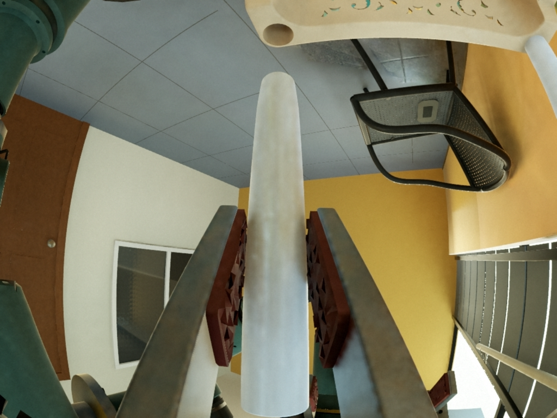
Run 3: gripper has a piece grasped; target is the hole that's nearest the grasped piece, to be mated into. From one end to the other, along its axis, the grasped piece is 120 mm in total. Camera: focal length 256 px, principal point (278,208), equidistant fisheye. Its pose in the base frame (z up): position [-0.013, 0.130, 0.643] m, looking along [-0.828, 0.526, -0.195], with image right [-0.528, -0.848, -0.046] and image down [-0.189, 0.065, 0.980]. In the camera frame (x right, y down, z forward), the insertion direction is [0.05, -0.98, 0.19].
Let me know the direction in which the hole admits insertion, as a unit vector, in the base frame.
[0.00, 0.00, -1.00]
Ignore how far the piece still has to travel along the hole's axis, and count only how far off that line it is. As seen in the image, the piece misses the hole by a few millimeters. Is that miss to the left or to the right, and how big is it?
To the right, 1.7 mm
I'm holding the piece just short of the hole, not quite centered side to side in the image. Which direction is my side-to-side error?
Rightward.
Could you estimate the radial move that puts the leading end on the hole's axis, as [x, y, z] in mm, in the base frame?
[1.2, 1.2, 0.0]
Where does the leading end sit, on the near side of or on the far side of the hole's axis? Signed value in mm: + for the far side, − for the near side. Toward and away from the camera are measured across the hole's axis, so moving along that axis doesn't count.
0.3
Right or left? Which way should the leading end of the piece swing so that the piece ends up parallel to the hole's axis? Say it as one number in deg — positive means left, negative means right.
-1
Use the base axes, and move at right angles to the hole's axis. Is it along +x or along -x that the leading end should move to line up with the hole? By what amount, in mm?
1.2 mm +x
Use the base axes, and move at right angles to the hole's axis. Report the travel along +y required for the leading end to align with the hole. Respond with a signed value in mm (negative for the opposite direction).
1.2
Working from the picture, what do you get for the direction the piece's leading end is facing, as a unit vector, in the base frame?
[-0.19, 0.16, -0.97]
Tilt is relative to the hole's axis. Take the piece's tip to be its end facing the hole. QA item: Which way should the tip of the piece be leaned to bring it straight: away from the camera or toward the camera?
The tip should be leaned 15° toward the camera.
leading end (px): (278,84)
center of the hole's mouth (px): (278,34)
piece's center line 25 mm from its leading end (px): (277,122)
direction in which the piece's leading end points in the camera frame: [0.01, -0.90, 0.43]
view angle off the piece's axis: 37 deg
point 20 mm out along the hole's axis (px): (276,60)
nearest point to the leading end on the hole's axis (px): (274,84)
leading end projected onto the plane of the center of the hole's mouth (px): (281,35)
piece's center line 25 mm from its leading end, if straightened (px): (275,131)
